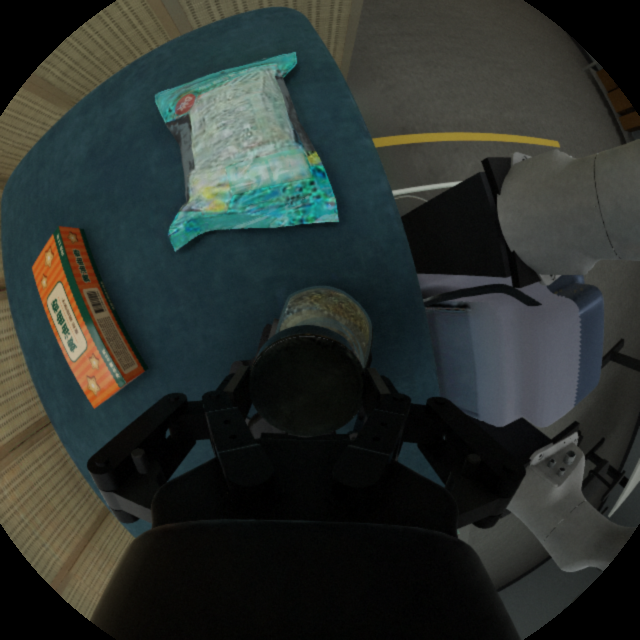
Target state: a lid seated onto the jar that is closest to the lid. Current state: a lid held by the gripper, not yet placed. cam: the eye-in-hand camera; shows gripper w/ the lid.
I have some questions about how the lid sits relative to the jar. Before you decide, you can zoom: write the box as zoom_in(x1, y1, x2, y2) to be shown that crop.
zoom_in(180, 240, 380, 440)
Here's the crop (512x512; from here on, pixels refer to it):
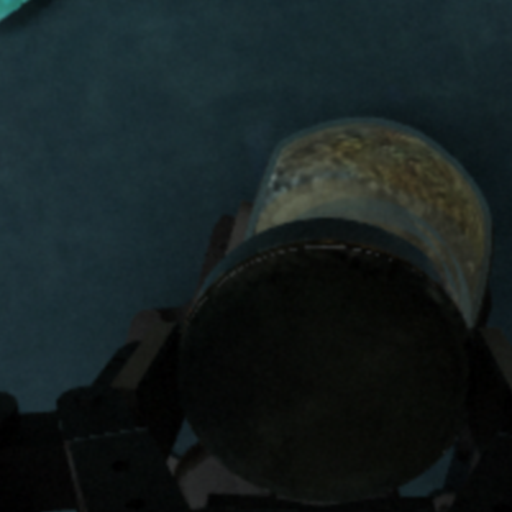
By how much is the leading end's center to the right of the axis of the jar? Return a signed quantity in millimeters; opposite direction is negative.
-8.3
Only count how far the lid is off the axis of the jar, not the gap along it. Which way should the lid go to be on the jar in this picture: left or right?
right
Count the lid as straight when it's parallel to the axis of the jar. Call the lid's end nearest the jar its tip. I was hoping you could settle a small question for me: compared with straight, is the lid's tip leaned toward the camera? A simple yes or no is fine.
Yes
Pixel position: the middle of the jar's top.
(359, 320)
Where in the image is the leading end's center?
(327, 350)
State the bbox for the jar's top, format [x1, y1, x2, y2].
[247, 209, 471, 419]
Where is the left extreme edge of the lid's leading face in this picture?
(190, 352)
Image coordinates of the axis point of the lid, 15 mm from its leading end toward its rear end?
(325, 382)
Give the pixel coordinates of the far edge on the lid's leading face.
(332, 462)
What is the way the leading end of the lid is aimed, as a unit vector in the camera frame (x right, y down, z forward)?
[-0.03, -0.25, 0.97]
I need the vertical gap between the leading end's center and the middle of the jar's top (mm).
22.7 mm
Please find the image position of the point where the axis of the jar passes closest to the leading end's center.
(362, 353)
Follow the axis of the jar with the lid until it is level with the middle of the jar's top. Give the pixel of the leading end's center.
(328, 318)
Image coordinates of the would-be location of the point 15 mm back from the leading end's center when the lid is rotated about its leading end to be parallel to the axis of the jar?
(326, 377)
